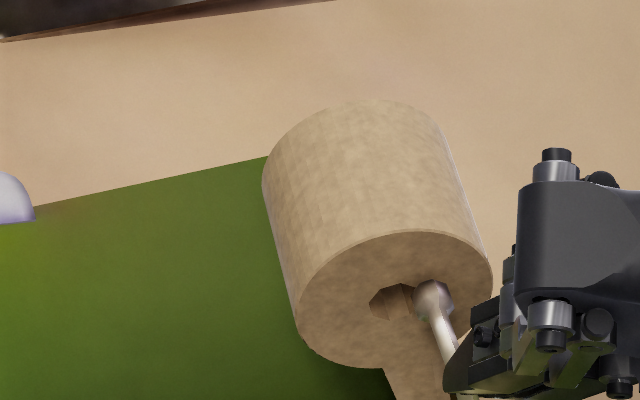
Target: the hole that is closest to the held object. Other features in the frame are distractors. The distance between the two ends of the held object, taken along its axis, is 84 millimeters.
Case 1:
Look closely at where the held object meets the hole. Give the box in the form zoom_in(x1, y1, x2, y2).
zoom_in(330, 220, 510, 400)
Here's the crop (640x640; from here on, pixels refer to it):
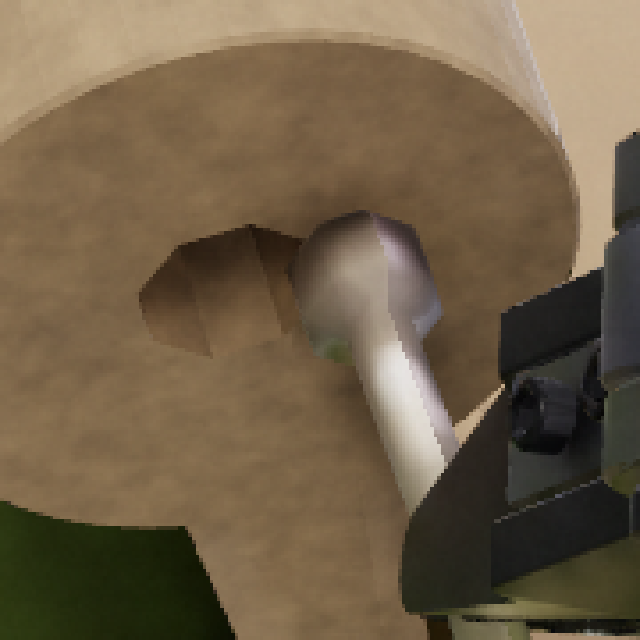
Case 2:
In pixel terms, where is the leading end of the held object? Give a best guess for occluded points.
[350, 253]
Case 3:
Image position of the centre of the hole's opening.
[231, 291]
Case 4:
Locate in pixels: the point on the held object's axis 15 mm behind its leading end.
[400, 387]
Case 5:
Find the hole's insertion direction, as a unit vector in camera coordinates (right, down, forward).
[-0.19, -0.70, 0.69]
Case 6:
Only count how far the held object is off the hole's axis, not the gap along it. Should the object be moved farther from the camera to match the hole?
Yes
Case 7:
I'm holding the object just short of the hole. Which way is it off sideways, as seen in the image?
Right.
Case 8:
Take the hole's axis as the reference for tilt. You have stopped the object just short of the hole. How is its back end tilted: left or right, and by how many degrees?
Right, 2°
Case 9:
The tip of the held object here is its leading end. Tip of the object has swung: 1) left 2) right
1
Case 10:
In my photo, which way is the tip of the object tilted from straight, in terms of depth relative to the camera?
Away from the camera
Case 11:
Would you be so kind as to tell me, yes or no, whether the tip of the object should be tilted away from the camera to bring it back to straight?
No
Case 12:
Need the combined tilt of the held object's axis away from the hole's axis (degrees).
4
